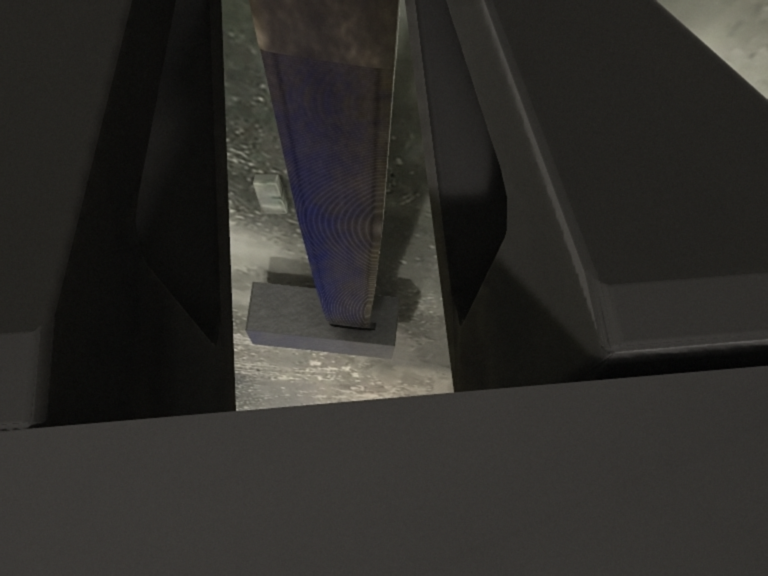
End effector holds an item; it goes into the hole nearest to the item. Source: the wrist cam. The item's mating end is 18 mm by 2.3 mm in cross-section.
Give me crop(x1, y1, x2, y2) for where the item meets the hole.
crop(300, 270, 400, 370)
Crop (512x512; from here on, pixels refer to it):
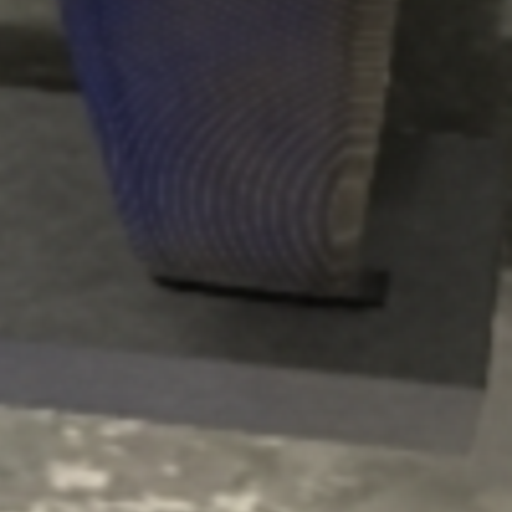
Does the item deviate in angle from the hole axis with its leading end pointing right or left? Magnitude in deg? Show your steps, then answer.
Leading end at (243, 267)
50 mm back along its center line: (230, 105)
If it were straight, that would be at (242, 100)
The difference has a component of 12.1 px left
At about 14.78 px/mm, that's 12.1 / 14.78 = 0.8 mm
Its rear end leans asin(0.8 / 50) = 1° that way, so its leading end points right
Final answer: Right, 1°
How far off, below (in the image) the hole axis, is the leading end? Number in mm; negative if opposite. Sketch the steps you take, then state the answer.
Leading end at (243, 267), hole at (268, 279)
Gap along the axis ≈ 4.5 mm
Pushed straight in, it lands at (243, 280)
Its miss has a component of 1.0 px down in the image
Scale that way ≈ 12.21 px/mm
Offset = 1.0 / 12.21 = 0.1 mm
Final answer: 0.1
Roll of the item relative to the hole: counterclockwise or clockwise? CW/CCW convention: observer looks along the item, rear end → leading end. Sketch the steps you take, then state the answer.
Across its leading end, its midline runs from (135, 251) to (352, 284)
Matched to the hole, that would run from (134, 256) to (352, 279)
So it's rolled about 3° clockwise
Final answer: Clockwise
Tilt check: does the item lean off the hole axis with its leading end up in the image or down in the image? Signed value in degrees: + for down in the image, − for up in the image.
0
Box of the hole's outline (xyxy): [147, 245, 390, 309]
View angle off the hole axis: 13°
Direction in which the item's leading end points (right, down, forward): [-0.02, 0.26, 0.97]
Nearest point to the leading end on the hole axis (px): (268, 267)
